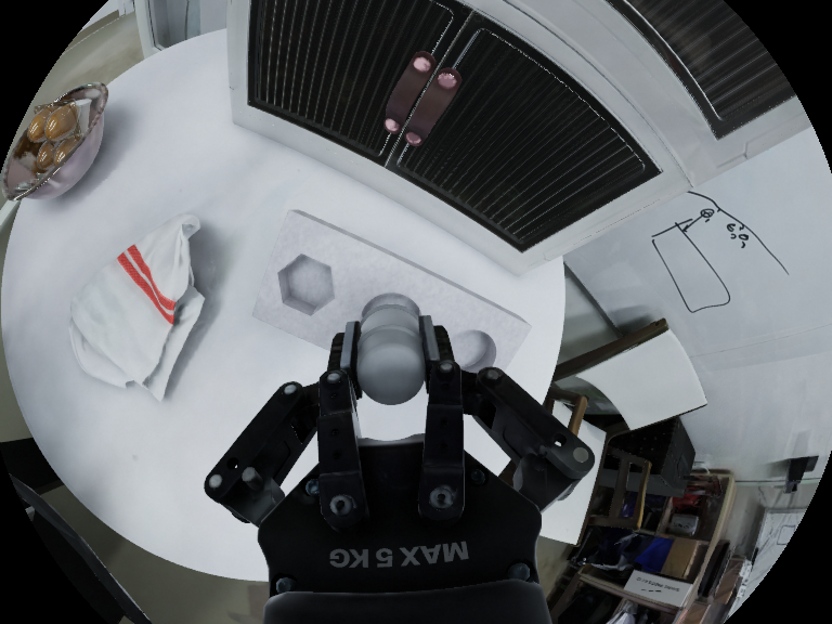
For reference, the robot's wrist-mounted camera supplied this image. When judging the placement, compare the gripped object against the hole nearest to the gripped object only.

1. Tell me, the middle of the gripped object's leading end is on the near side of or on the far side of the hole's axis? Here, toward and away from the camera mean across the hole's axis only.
near side
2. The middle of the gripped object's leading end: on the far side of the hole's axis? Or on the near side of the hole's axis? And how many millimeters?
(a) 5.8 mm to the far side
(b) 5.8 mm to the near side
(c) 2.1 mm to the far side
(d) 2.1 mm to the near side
b
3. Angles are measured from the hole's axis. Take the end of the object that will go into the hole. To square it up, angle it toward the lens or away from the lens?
Toward the lens
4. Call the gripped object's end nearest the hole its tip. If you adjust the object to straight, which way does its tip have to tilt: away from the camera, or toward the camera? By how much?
Toward the camera, 11 degrees
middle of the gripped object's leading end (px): [391, 338]
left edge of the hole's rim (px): [359, 325]
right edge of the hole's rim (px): [422, 321]
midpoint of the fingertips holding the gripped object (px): [389, 333]
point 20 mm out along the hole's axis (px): [391, 333]
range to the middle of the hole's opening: 23.5 cm
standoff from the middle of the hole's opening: 40.9 mm
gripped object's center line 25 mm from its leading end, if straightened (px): [392, 355]
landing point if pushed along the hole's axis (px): [389, 316]
